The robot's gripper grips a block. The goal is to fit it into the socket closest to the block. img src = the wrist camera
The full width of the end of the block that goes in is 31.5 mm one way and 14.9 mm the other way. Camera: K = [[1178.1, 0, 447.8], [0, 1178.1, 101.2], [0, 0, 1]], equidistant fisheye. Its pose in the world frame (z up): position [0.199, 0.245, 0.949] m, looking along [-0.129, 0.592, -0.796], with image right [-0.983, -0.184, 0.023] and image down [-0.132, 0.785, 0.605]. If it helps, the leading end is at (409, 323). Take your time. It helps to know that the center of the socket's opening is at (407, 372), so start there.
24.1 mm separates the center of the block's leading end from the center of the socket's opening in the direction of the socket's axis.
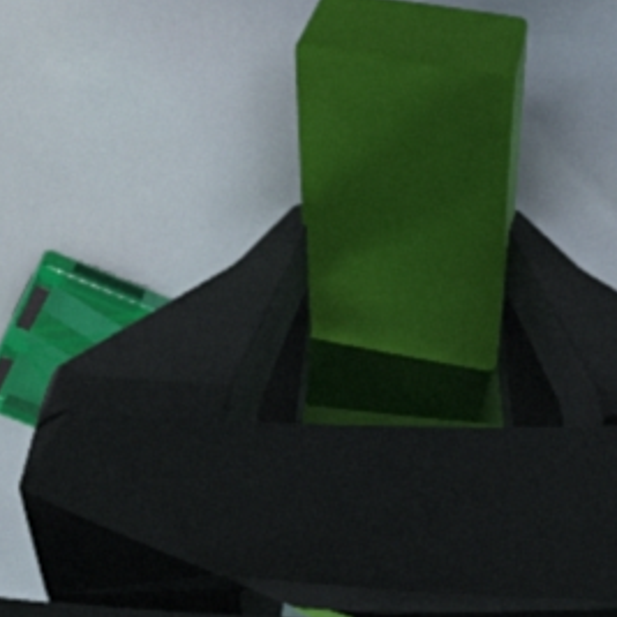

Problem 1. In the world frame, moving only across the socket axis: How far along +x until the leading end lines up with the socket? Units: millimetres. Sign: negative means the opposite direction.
-3.6

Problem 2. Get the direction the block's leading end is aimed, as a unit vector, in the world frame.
[-0.11, 0.99, -0.01]

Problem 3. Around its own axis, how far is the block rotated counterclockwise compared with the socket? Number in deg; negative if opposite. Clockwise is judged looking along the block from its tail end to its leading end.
-11

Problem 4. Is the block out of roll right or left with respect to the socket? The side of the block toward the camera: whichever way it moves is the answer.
left

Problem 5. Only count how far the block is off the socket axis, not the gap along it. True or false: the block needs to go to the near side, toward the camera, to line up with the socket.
False

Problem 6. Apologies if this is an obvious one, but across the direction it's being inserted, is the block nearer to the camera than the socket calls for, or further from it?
nearer

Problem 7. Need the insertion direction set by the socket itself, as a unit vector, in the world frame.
[0.00, 1.00, 0.00]

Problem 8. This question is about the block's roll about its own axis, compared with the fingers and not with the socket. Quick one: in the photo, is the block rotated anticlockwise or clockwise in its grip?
It's rotated clockwise in its grip.

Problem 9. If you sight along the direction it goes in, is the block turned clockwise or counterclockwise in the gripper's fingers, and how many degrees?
Clockwise, 12 degrees

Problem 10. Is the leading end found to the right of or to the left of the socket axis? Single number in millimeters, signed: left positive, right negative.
1.8

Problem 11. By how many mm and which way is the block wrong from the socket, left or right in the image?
1.8 mm left

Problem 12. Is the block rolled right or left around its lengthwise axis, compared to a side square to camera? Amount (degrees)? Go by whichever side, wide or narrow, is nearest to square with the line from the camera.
8° left

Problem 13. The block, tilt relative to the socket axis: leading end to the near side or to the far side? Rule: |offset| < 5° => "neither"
neither

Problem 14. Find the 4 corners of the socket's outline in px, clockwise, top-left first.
(310, 320), (502, 341), (508, 425), (304, 405)

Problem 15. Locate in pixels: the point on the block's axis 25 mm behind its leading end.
(417, 212)

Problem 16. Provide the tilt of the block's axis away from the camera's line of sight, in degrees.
42

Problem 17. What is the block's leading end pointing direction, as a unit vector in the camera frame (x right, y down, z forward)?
[-0.07, 0.79, 0.61]

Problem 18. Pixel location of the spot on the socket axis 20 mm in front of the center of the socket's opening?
(425, 300)

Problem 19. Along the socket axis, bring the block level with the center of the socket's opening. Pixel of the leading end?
(387, 410)
